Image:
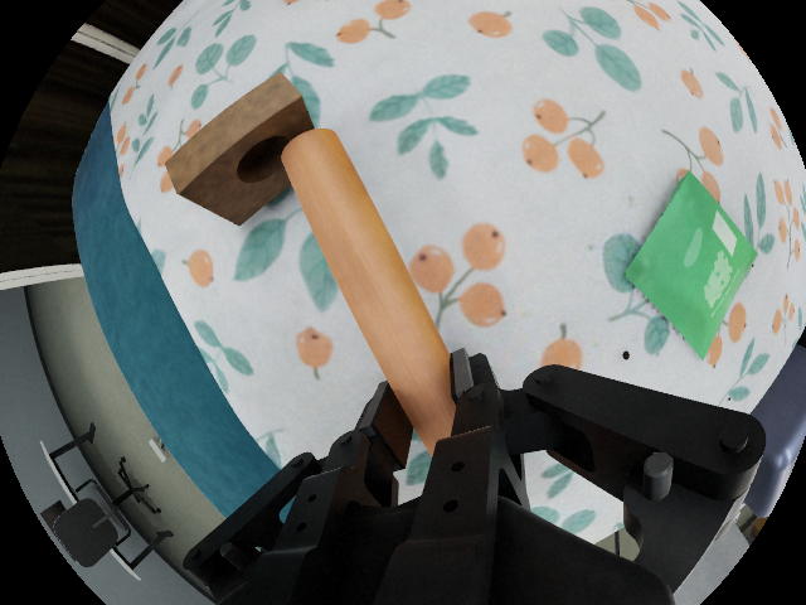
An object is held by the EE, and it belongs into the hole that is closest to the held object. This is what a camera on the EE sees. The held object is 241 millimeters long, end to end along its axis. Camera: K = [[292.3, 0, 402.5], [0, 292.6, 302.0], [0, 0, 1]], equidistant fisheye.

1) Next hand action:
Tilt the object's tail end 10 degrees to the right, pivoting on its leading end. Shift the object 1.85 cm to the left and 0.50 cm toward the viewer. Then slide it straight in.
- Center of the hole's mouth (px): [265, 160]
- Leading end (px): [308, 146]
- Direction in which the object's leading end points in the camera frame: [-0.45, -0.89, -0.06]
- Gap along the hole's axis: 0.48 cm
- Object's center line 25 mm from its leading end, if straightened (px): [339, 185]
